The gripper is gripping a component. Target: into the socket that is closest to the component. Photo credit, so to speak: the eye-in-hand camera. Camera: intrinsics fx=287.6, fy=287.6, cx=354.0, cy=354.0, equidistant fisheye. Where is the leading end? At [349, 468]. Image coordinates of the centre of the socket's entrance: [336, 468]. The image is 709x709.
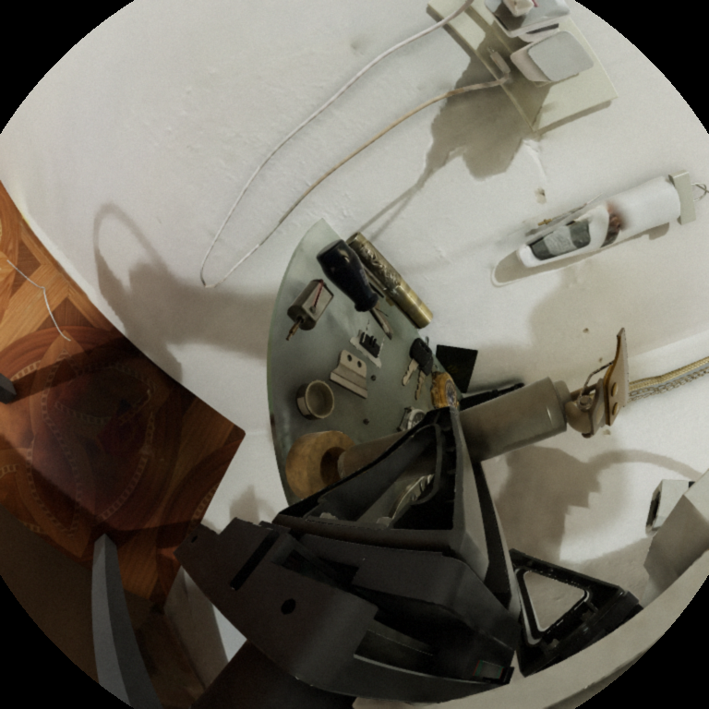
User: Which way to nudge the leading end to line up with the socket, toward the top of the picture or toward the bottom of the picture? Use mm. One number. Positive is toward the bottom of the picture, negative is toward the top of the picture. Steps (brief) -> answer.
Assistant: Leading end at [349, 468], socket at [336, 468]
Gap along the axis ≈ 6.2 mm
Pushed straight in, it lands at [340, 468]
Its miss has a component of 0.3 px toward the bottom of the picture
Scale that way ≈ 1.8 px/mm
Offset = 0.3 / 1.8 = 0.2 mm
Answer: -0.2

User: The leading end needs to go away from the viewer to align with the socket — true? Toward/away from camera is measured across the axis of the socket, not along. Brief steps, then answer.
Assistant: Leading end at [349, 468], socket at [336, 468]
Gap along the axis ≈ 6.2 mm
Pushed straight in, it lands at [340, 468]
Its miss has a component of 4.0 px away from the viewer
Scale that way ≈ 1.33 px/mm
Offset = 4.0 / 1.33 = 3.0 mm
Answer: No

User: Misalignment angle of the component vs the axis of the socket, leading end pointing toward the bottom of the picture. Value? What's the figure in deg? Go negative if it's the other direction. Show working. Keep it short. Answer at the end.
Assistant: Leading end at [349, 468]
50 mm back along its center line: [435, 447]
If it were straight, that would be at [434, 465]
The difference has a component of 18.8 px toward the top of the picture
At about 2.26 px/mm, that's 18.8 / 2.26 = 8.3 mm
Its back end leans asin(8.3 / 50) = 10° that way, so its leading end points toward the bottom of the picture
Answer: 10

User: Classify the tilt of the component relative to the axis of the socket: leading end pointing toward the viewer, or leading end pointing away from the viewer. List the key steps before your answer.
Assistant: If it were straight, the component would be seen about 46° from end-on
It's seen about 51° from end-on
Its back end leans 51 - 46 = 5° away from the viewer, so its leading end points toward the viewer
Answer: Toward
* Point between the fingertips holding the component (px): [454, 433]
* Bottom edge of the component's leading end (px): [351, 486]
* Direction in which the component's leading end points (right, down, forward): [-0.77, 0.39, 0.50]
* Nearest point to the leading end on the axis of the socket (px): [345, 468]
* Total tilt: 10 degrees
